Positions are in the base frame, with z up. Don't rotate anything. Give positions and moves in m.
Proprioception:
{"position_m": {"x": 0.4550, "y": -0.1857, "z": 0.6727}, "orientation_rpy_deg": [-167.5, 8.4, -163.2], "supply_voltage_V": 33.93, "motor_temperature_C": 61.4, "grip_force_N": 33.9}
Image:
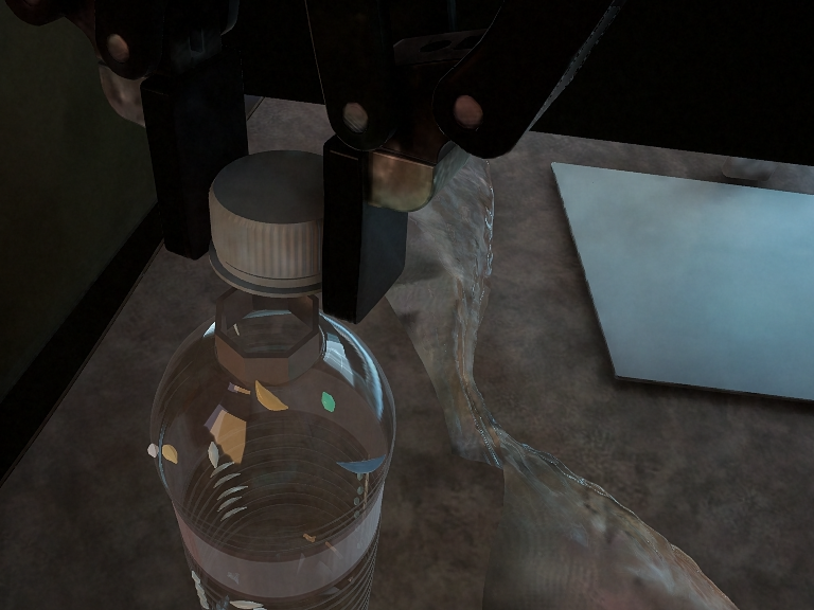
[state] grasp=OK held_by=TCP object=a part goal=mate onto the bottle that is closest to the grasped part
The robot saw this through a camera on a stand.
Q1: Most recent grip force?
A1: 33.9 N
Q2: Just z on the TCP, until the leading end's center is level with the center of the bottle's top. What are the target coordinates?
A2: {"x": 0.4550, "y": -0.1857, "z": 0.6482}
